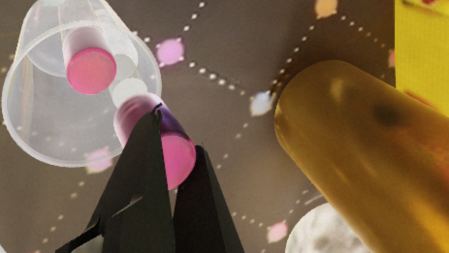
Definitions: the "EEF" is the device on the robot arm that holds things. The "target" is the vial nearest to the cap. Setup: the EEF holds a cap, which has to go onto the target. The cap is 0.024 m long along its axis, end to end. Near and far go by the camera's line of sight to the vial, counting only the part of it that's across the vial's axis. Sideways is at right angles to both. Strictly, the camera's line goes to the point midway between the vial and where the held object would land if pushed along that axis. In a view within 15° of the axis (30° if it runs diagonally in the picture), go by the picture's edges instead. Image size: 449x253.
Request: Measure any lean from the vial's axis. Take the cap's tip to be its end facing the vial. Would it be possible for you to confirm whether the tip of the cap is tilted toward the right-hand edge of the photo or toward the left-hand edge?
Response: It is tilted toward the left-hand edge.
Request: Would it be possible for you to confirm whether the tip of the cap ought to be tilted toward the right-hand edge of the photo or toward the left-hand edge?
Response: It ought to be tilted toward the right-hand edge.
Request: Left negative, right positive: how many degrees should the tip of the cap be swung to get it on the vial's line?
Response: 4°
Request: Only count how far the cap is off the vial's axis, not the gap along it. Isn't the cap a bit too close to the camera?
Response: Yes
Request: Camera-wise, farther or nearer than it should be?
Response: Nearer
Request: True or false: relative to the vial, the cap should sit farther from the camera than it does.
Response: True
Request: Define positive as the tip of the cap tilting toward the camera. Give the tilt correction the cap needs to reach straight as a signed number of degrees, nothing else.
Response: 2
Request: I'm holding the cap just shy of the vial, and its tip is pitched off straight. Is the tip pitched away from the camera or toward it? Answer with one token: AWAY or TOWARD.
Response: AWAY
